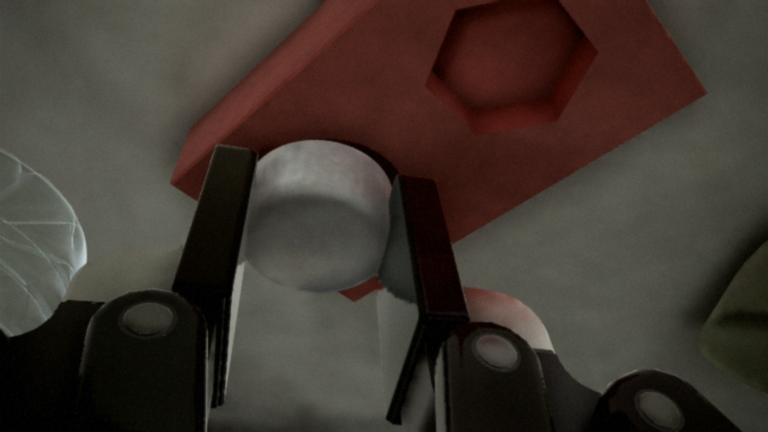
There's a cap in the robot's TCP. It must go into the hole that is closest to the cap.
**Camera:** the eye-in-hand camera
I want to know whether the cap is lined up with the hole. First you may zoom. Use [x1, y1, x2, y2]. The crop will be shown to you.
[120, 0, 470, 350]
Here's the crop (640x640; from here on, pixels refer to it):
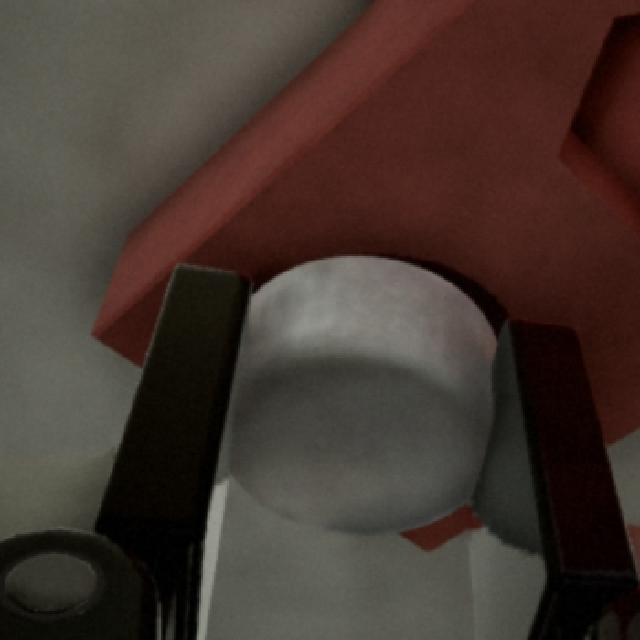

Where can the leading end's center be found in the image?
(365, 361)

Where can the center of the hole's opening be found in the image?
(388, 360)

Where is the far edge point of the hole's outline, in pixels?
(378, 450)

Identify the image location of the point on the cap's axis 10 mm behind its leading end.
(357, 431)

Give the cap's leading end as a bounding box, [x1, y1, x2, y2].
[232, 256, 498, 452]

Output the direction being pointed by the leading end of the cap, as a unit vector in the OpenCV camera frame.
[0.01, -0.70, 0.72]

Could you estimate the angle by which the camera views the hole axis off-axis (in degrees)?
43 degrees

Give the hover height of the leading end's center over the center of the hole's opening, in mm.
5 mm

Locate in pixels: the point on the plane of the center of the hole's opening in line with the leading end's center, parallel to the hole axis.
(369, 328)

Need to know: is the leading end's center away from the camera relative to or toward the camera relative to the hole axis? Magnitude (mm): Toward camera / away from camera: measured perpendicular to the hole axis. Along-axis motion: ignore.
toward, 4 mm

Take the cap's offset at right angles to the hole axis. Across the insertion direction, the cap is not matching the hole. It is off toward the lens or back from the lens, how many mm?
Toward the lens, 4 mm.
